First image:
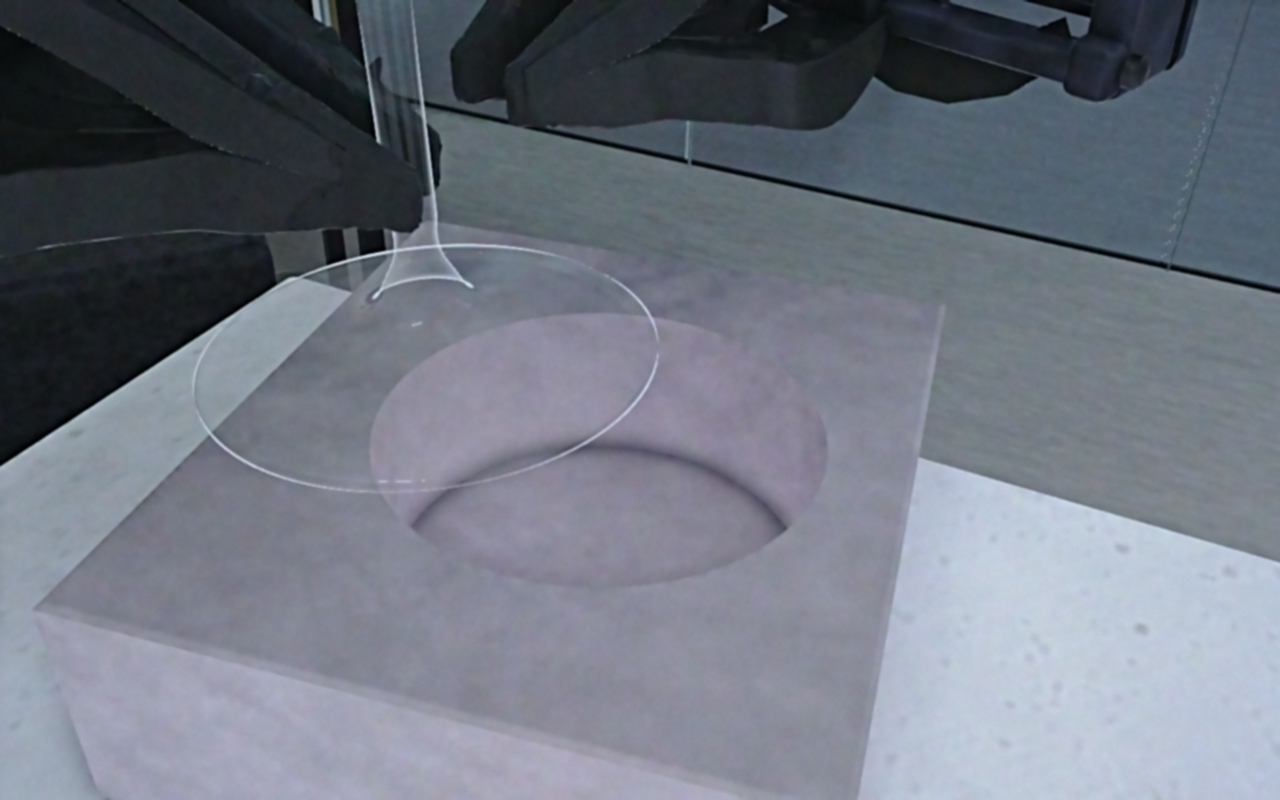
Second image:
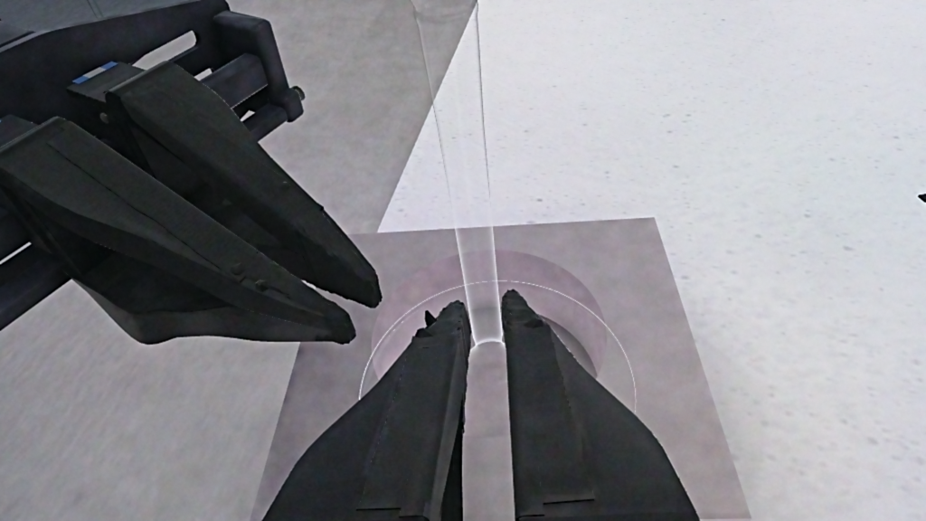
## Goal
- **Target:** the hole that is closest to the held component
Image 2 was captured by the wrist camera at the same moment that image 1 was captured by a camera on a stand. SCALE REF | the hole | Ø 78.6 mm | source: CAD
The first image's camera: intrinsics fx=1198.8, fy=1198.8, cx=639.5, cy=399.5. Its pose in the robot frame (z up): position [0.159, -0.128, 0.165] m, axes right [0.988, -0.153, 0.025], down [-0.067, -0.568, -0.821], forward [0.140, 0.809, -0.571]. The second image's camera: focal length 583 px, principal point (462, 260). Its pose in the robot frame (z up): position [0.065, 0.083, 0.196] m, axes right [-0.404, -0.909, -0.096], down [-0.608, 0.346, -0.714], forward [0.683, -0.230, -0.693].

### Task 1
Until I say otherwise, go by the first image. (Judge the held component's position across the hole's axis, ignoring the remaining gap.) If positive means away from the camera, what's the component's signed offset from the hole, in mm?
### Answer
+9.0 mm
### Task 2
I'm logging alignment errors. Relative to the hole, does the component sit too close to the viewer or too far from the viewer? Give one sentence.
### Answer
It sits too far from the viewer.
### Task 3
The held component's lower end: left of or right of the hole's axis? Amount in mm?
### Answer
Left, 28.5 mm
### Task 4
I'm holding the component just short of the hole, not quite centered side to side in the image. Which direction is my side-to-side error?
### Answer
Leftward.
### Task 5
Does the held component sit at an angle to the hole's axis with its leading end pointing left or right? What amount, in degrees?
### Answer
Right, 2.6°
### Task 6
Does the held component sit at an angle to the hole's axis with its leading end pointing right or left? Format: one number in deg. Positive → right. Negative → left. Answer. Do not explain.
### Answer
2.6
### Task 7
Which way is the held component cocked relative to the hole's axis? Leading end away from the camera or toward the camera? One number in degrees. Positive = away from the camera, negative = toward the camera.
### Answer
-0.9
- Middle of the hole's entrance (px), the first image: (600, 429)
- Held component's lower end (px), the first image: (431, 357)
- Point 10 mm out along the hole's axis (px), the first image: (600, 381)
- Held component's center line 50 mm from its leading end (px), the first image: (391, 73)
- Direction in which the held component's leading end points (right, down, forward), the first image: [0.02, 0.83, 0.56]
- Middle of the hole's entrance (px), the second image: (486, 330)
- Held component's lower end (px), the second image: (494, 388)
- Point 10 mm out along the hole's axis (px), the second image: (484, 310)
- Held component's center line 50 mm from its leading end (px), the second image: (482, 272)
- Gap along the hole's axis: 10.2 mm
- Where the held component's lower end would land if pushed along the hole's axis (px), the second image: (496, 407)
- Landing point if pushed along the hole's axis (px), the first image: (436, 406)
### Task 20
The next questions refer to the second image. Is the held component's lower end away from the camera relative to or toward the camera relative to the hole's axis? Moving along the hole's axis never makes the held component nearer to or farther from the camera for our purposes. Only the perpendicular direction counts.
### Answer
Toward
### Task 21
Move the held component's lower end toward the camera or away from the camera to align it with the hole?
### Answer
Away
